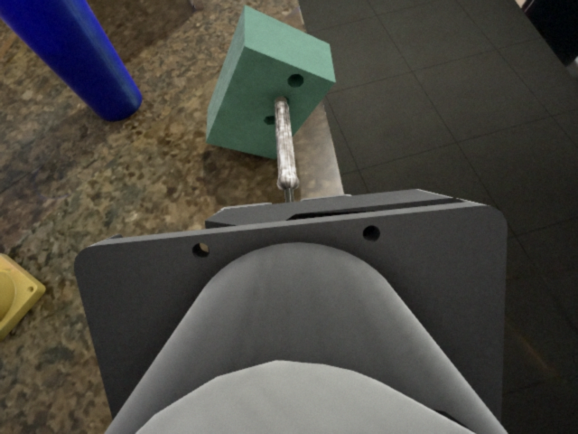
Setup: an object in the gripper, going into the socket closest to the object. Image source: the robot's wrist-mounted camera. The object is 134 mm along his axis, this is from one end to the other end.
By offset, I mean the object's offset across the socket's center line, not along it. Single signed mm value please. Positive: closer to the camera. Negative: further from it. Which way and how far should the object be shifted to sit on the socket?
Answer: -7
